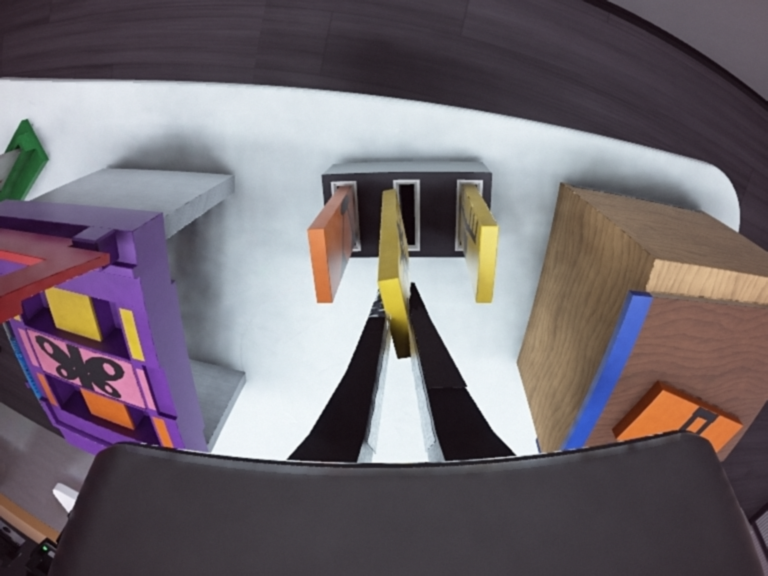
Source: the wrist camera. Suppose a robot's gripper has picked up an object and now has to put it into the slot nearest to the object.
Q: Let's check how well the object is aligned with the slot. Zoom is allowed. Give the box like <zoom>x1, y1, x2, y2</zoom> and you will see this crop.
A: <zoom>280, 150, 510, 380</zoom>
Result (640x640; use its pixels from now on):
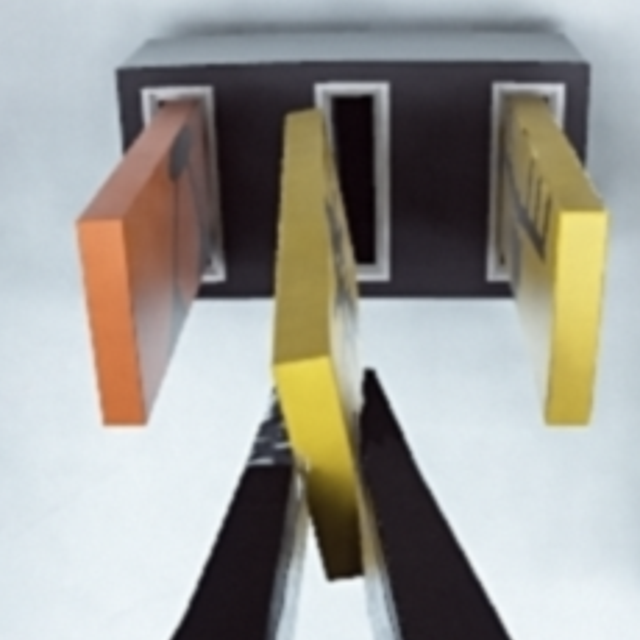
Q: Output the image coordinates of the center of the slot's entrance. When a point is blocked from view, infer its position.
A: (353, 184)
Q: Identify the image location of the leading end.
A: (321, 191)
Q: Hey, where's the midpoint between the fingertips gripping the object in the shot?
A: (330, 392)
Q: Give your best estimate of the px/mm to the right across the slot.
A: 5.1
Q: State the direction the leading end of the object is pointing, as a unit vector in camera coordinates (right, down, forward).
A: [0.02, -0.53, 0.85]
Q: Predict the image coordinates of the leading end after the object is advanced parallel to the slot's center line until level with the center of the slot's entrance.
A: (322, 184)
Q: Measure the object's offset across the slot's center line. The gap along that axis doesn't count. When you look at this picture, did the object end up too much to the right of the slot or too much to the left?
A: left
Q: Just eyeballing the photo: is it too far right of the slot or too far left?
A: It's too far left.
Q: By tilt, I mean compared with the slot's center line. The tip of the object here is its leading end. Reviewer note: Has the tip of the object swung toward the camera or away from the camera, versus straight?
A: The tip has swung 3° toward the camera.
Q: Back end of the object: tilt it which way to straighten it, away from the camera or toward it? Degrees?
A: Toward the camera, 3°
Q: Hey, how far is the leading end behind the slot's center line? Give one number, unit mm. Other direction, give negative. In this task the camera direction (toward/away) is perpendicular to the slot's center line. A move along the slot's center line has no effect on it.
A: 0.8
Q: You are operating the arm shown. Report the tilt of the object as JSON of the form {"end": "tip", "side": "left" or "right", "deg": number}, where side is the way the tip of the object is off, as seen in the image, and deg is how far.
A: {"end": "tip", "side": "left", "deg": 4}
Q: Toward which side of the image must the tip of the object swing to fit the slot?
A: Right
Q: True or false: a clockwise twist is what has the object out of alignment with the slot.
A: False
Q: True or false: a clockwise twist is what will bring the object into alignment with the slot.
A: True
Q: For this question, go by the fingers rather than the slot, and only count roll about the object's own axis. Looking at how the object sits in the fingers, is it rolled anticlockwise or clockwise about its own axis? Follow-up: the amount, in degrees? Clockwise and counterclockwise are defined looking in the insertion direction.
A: 10° anticlockwise
